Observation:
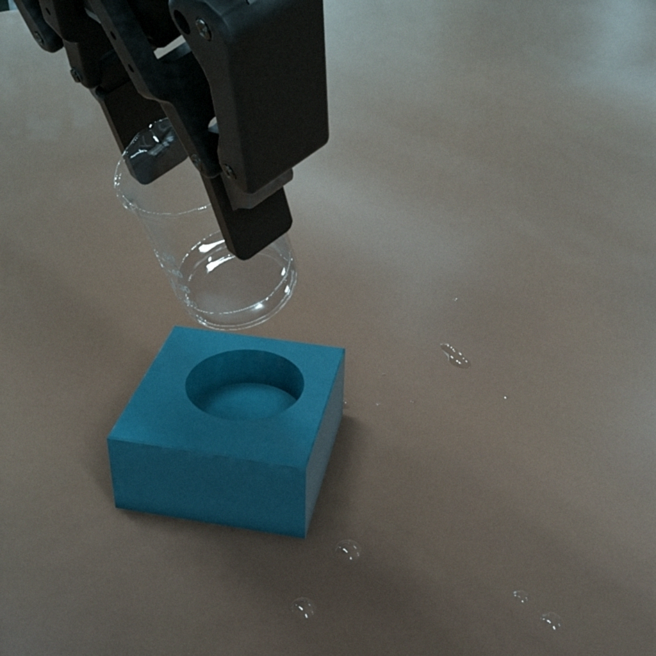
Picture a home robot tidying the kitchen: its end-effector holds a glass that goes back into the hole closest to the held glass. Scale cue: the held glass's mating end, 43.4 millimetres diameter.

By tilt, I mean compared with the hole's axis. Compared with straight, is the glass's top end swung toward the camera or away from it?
The top end is swung toward the camera.
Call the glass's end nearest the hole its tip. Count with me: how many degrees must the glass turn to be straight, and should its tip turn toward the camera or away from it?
15.9 degrees, toward the camera.
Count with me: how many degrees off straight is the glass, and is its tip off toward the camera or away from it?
15.9 degrees, away from the camera.
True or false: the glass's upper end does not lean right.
true
